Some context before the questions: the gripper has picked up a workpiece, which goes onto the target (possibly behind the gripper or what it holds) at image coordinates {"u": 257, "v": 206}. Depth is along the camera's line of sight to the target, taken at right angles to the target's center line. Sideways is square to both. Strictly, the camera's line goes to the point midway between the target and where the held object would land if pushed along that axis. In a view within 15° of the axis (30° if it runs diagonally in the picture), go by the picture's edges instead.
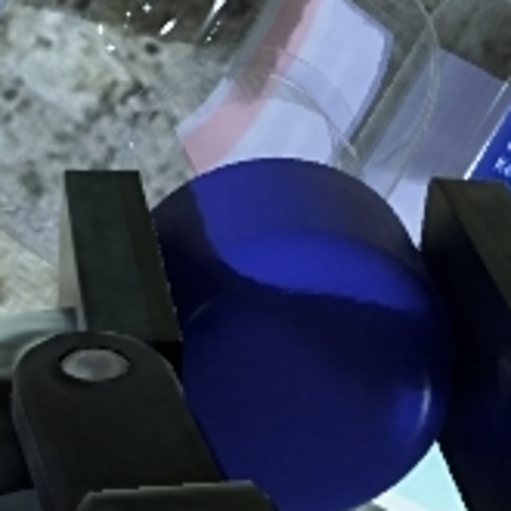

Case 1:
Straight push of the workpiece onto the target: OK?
No. Tilt the workpiece's tail end 5 deg right and 6 deg closer to the camera, pivoting on its leading end. Move the workpiece 4.1 mm right. Then slide it straight on.
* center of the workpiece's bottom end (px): [265, 297]
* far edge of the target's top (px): [307, 296]
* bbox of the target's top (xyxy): [148, 99, 366, 308]
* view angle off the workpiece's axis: 30 deg
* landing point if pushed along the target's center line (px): [225, 220]
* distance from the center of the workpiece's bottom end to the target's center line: 4.1 mm
